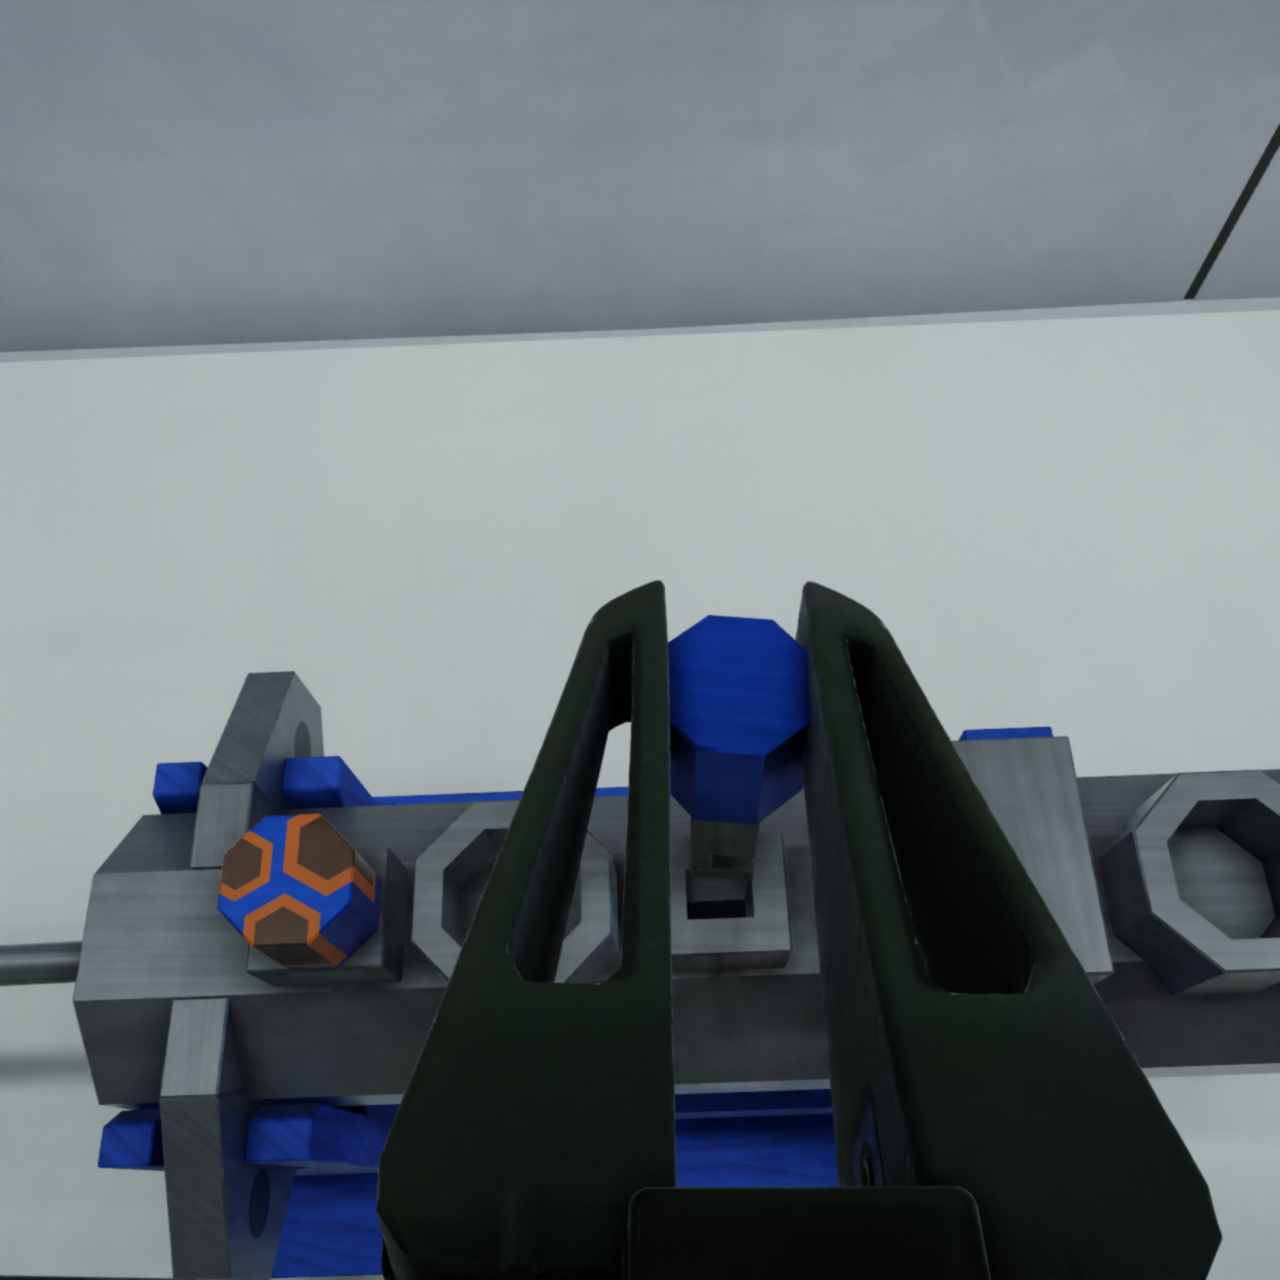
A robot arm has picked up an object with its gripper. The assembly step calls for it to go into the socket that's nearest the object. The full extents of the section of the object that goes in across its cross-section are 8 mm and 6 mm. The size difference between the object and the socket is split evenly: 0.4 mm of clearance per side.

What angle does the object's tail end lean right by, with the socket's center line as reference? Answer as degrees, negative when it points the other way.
1
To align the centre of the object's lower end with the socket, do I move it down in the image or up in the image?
Down
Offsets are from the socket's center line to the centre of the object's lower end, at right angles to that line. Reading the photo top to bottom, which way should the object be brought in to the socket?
Toward the bottom
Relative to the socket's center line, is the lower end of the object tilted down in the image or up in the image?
Down
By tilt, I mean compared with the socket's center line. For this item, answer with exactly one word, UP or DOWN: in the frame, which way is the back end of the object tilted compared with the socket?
UP
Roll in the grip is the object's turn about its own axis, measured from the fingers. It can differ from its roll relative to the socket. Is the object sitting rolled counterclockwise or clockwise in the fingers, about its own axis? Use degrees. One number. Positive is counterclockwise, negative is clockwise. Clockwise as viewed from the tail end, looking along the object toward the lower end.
-5
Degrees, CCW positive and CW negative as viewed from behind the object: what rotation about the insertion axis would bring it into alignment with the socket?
8°
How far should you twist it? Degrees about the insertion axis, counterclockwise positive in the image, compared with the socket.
+8
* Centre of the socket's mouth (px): (719, 892)
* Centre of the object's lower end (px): (722, 857)
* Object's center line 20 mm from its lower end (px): (728, 784)
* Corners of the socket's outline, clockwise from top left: (684, 868), (750, 866), (754, 917), (687, 920)
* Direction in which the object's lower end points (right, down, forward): [0.03, 0.56, 0.83]
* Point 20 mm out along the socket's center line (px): (723, 853)
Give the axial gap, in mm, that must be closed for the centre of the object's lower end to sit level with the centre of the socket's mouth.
Unclear from nearly end-on: about 4 to 21 mm. A look from the side would help.
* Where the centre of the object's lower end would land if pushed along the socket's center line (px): (721, 868)
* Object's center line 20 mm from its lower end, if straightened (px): (727, 811)
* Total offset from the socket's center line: 3 mm
